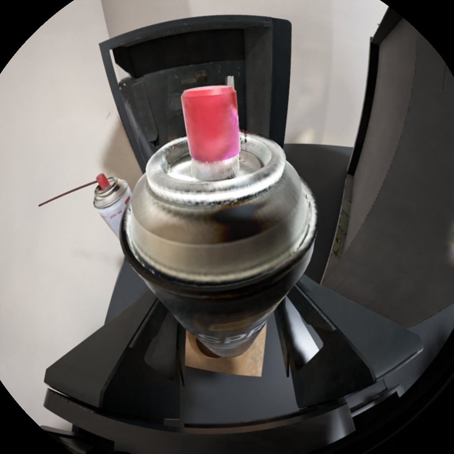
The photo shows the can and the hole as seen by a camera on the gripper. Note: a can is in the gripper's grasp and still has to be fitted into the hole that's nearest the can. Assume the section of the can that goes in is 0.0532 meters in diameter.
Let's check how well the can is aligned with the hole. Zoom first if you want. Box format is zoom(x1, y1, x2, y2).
zoom(80, 120, 350, 390)
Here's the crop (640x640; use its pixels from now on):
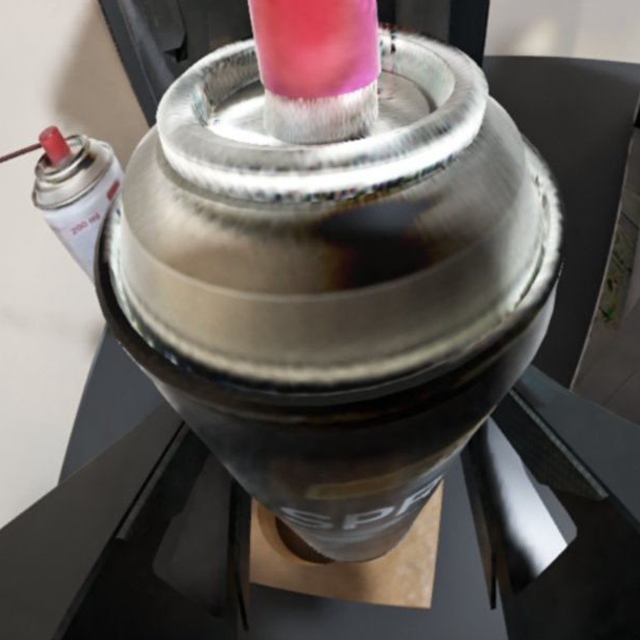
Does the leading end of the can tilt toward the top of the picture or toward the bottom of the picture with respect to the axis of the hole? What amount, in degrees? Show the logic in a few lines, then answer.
Leading end at x=354, y=501
50 mm back along its center line: x=351, y=472
If it were straight, that would be at x=338, y=483
The difference has a component of 10.9 px toward the top of the picture
At about 3.04 px/mm, that's 10.9 / 3.04 = 3.6 mm
Its tail end leans asin(3.6 / 50) = 4° that way, so its leading end points toward the bottom of the picture
Final answer: 4° down
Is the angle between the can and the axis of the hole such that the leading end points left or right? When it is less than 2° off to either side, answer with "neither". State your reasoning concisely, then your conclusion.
Leading end at x=354, y=501
50 mm back along its center line: x=351, y=472
If it were straight, that would be at x=338, y=483
The difference has a component of 13.3 px right
At about 3.19 px/mm, that's 13.3 / 3.19 = 4.2 mm
Its tail end leans asin(4.2 / 50) = 5° that way, so its leading end points left
Final answer: left
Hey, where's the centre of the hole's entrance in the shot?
x=312, y=510
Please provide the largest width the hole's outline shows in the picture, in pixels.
112
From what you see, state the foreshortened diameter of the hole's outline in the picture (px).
109
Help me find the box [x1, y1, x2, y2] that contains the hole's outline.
[257, 456, 369, 565]
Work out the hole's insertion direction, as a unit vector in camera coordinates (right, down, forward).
[0.11, 0.62, 0.78]
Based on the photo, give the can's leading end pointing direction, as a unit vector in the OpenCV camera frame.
[0.02, 0.68, 0.73]
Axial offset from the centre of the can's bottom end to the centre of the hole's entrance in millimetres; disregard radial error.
Can't tell exactly from nearly end-on: about 24 to 47 mm. A side view would help.
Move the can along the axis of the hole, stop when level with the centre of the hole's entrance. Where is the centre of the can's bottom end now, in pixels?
x=359, y=507
